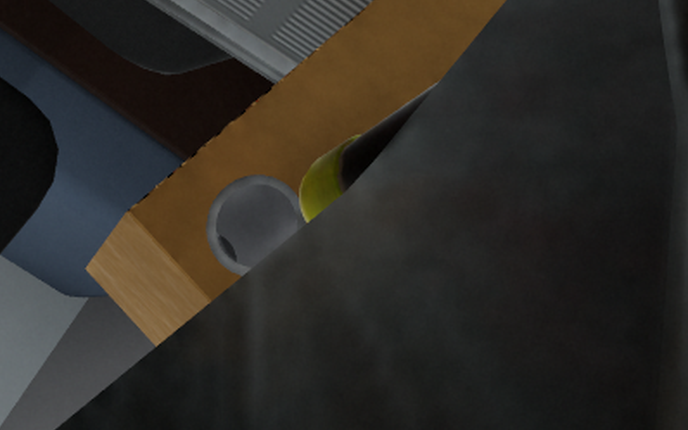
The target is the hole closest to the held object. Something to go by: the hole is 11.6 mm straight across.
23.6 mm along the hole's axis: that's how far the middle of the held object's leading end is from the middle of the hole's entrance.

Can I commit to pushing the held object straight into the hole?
Not yet. Swing the held object's tail end 7.5° to the left and 4.7° toward the bottom of the picture, pivoting on its leading end. Move the held object 3.2 mm to the left and 1.4 mm toward the top of the picture. Then guide it straight in.
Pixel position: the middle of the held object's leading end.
[331, 201]
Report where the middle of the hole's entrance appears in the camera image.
[257, 224]
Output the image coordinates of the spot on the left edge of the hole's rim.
[216, 220]
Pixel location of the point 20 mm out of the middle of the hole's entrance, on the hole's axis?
[298, 193]
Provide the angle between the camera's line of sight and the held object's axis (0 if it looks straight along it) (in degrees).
30.8°
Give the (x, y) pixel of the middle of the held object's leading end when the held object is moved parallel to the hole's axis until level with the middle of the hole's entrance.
[278, 237]
